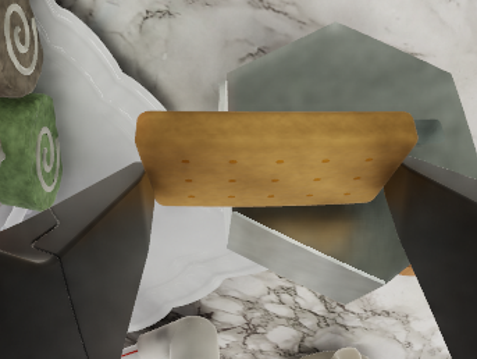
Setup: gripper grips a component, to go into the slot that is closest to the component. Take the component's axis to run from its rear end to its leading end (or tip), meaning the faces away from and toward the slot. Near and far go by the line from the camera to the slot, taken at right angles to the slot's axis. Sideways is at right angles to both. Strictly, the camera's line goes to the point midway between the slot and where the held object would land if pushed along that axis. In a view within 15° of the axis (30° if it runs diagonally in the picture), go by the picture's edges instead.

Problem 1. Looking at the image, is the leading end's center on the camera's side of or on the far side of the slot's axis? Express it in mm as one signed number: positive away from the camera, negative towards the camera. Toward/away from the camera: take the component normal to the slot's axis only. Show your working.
Leading end at [266, 195], slot at [360, 133]
Gap along the axis ≈ 8.0 mm
Pushed straight in, it lands at [263, 205]
Its miss has a component of 106.6 px towards the camera
Scale that way ≈ 3.04 px/mm
Offset = 106.6 / 3.04 = 35.1 mm
=> -35.1
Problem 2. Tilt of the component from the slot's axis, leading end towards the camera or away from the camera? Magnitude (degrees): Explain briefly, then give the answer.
Leading end at [266, 195]
30 mm back along its center line: [283, 141]
If it were straight, that would be at [283, 143]
The difference has a component of 1.9 px away from the camera
At about 4.28 px/mm, that's 1.9 / 4.28 = 0.4 mm
Its rear end leans asin(0.4 / 30) = 1° that way, so its leading end points towards the camera
=> Towards, 1°
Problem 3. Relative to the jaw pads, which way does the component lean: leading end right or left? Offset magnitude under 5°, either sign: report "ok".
ok
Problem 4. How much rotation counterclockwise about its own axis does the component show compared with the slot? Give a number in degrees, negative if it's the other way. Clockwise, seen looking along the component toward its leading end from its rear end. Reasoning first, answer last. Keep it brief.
Across its leading end, its midline runs from [158, 194] to [369, 191]
Matched to the slot, that would run from [158, 196] to [368, 190]
So it's rolled about 1° clockwise
=> -1
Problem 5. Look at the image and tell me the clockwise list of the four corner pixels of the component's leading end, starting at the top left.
[159, 181], [367, 179], [371, 204], [158, 207]
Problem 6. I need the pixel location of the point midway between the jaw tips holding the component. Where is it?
[267, 182]
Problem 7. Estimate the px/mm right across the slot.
3.2
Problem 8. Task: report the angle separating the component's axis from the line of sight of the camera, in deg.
23°
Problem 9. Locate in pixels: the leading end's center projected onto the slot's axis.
[367, 121]
